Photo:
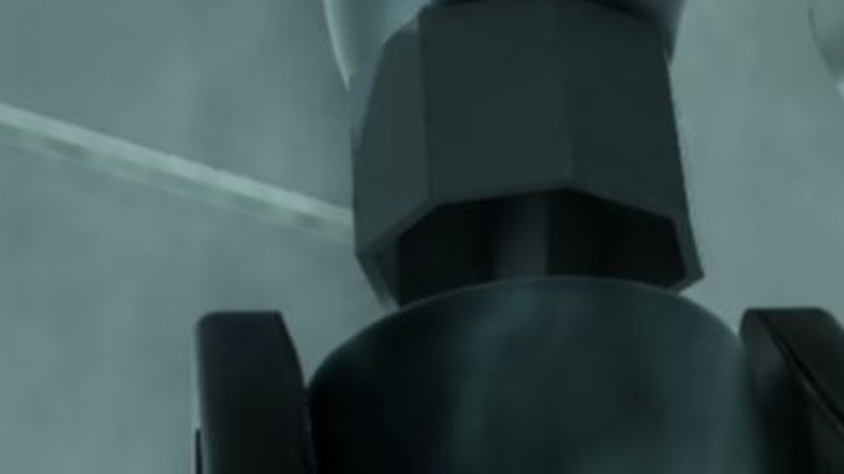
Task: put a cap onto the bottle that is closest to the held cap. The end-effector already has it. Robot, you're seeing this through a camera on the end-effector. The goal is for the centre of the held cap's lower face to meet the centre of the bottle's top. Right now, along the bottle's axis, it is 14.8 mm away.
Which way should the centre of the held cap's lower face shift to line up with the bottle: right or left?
Right

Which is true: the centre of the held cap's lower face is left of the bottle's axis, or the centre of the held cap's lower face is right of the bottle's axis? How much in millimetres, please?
Left, 1.9 mm

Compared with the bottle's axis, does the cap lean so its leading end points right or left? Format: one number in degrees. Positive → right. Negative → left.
-3

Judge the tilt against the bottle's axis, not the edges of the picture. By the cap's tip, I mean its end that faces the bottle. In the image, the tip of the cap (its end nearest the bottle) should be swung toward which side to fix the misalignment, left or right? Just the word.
right

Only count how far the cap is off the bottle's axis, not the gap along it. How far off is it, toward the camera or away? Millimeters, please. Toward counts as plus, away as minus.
+10.1 mm

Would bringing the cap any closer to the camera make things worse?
Yes

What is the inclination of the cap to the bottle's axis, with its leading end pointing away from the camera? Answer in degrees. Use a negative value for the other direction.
0

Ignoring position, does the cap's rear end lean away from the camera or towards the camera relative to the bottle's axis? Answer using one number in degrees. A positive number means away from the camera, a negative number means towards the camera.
0

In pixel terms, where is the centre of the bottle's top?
[531, 267]

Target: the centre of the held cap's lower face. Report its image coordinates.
[519, 372]

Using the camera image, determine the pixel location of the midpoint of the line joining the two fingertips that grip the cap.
[504, 405]

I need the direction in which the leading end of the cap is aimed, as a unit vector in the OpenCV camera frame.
[-0.01, -0.81, 0.59]

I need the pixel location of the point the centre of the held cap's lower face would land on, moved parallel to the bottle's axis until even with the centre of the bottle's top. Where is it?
[505, 214]
